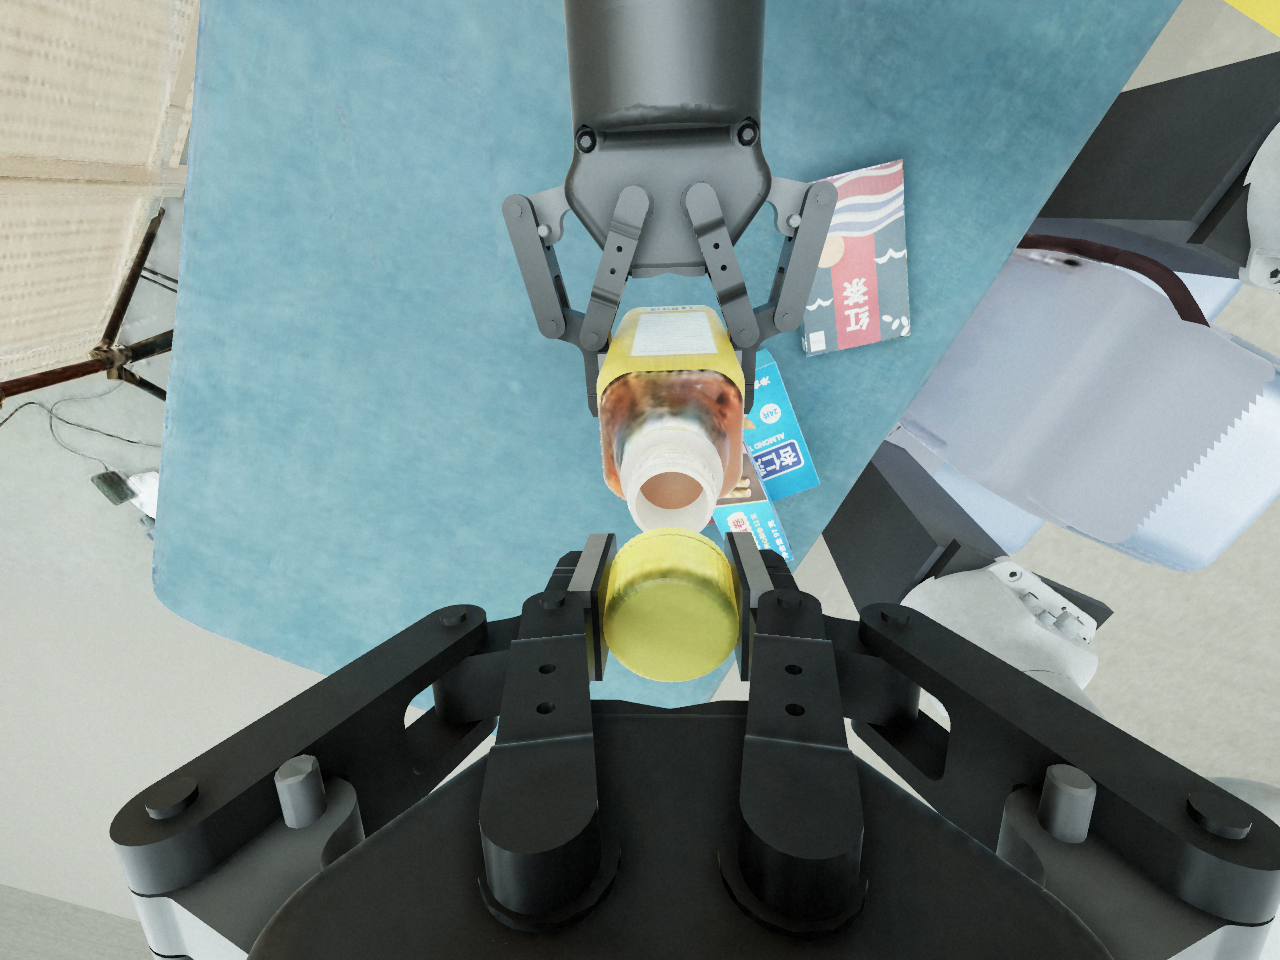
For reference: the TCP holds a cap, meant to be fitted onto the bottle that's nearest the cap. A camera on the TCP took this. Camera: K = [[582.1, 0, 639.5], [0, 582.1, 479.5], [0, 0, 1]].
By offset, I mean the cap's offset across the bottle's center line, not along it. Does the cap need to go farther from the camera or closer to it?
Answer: Closer to the camera, by 6 mm.
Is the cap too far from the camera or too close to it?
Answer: Too far from the camera, by 6 mm.
